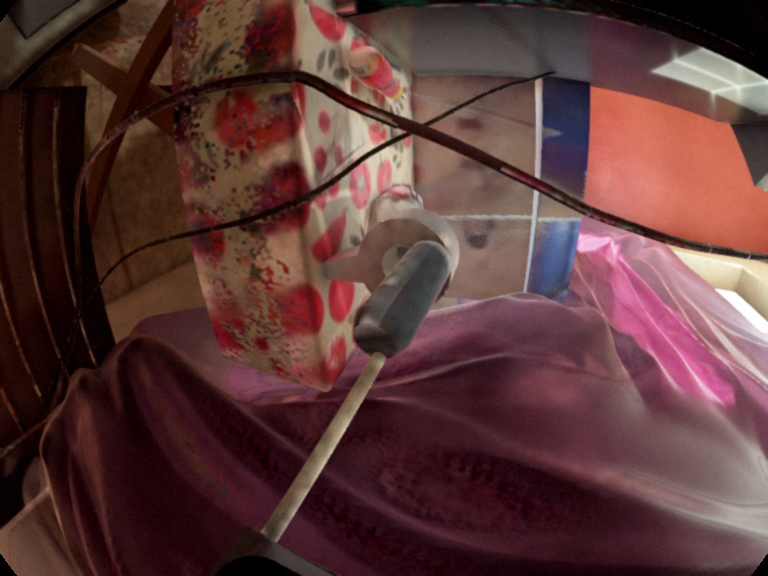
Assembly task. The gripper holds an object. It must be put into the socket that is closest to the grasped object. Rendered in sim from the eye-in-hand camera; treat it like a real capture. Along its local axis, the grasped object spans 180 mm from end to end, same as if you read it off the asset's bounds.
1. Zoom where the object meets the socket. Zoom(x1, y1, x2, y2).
zoom(360, 190, 540, 370)
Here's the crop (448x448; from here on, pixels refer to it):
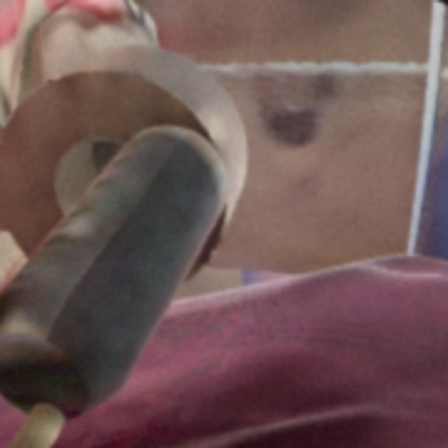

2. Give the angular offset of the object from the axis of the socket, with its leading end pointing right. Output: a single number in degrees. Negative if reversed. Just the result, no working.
5

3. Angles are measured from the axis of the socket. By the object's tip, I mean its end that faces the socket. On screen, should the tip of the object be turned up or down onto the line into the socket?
down

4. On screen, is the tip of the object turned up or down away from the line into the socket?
up

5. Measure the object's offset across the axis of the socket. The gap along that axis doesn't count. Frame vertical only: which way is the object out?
Toward the top

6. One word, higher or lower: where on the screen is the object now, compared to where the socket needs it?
higher
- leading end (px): (181, 166)
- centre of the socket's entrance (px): (106, 190)
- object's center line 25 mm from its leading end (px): (137, 235)
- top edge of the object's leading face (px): (181, 123)
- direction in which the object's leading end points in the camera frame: [0.41, -0.54, 0.73]
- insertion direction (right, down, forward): [0.33, -0.38, 0.86]
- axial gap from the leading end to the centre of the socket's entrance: 5 mm
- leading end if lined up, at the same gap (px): (99, 198)
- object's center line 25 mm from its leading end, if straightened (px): (151, 211)
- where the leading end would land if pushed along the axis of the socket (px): (186, 159)
